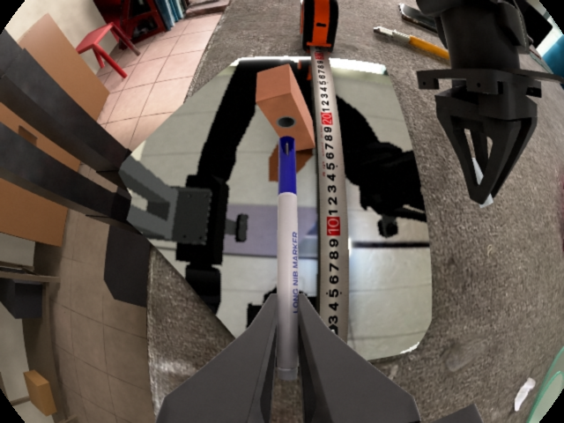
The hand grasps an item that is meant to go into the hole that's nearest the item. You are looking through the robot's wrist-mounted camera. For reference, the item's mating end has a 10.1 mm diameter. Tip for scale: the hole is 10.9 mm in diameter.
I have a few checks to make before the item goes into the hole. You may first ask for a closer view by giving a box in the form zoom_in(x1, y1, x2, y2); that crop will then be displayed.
zoom_in(210, 80, 330, 200)
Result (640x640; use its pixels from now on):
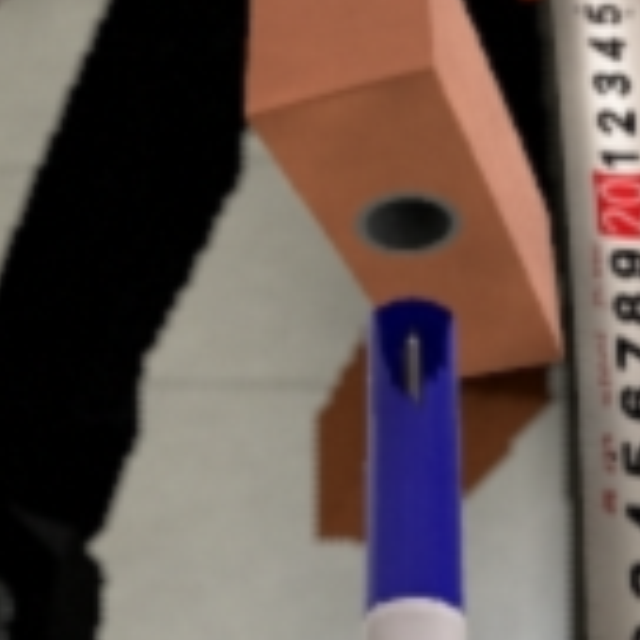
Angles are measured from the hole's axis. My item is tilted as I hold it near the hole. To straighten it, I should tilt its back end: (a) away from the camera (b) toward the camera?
a
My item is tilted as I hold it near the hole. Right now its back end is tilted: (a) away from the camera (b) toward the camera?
b
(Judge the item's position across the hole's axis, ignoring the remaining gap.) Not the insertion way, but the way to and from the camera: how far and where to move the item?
4 mm farther from the camera
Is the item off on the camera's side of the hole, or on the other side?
the camera's side
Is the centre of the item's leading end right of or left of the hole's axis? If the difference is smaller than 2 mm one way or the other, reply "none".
none
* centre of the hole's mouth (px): (408, 224)
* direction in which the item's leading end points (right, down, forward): [0.00, -0.93, 0.36]
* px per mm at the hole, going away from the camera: 4.7
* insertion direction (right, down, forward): [-0.02, -0.97, 0.26]
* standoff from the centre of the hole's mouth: 18 mm
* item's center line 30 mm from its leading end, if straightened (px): (420, 560)
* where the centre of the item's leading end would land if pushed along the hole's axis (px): (406, 206)
